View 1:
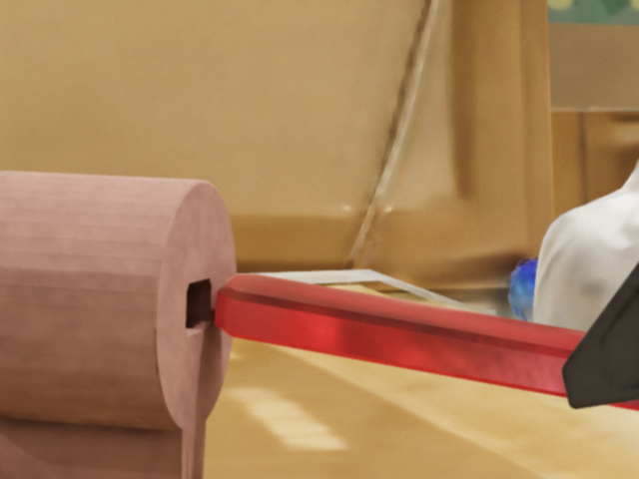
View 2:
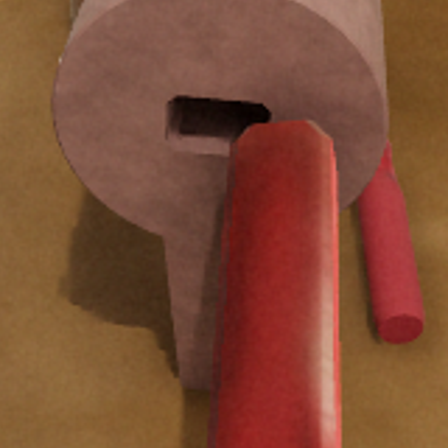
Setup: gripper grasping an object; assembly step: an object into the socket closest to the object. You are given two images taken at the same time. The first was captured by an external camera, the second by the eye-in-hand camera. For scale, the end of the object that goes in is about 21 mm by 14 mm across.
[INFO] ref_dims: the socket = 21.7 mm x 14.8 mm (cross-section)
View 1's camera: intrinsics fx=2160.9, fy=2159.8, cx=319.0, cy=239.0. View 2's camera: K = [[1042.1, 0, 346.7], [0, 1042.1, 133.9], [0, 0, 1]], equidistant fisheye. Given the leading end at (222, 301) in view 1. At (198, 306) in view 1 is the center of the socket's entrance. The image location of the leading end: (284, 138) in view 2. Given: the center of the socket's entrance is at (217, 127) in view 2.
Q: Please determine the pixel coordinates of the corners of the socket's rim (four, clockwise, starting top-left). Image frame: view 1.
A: (186, 284), (211, 277), (210, 328), (185, 337)

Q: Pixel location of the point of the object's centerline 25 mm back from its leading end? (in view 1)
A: (305, 316)

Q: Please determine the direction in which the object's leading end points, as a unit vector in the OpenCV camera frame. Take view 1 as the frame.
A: [-0.96, -0.17, 0.24]

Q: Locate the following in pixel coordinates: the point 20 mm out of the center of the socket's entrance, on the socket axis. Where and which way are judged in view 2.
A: (208, 190)

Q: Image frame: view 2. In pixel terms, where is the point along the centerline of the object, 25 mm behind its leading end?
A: (280, 231)

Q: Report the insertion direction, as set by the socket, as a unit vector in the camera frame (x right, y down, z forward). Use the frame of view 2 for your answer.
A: [-0.01, -0.62, 0.79]

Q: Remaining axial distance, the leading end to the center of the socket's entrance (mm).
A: 2.3 mm

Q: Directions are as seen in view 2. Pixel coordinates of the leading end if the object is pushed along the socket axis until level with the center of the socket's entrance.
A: (285, 132)

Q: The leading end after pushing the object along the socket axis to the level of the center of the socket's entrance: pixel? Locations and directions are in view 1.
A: (214, 300)

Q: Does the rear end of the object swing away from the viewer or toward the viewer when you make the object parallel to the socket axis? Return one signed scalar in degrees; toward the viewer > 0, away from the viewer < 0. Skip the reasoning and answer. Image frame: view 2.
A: 7

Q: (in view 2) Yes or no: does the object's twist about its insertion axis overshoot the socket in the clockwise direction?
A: No

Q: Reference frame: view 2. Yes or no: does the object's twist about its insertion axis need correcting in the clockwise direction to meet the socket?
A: Yes

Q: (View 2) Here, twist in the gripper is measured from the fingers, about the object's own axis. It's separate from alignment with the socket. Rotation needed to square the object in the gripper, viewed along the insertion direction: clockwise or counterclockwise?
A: Clockwise

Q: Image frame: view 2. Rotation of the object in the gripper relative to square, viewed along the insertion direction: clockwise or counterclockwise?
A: Counterclockwise

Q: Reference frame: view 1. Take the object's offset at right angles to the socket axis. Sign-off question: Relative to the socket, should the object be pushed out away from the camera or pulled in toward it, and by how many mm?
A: In toward the camera, 14.1 mm

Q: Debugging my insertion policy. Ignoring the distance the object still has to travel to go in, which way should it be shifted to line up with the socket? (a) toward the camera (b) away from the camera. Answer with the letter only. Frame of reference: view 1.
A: a
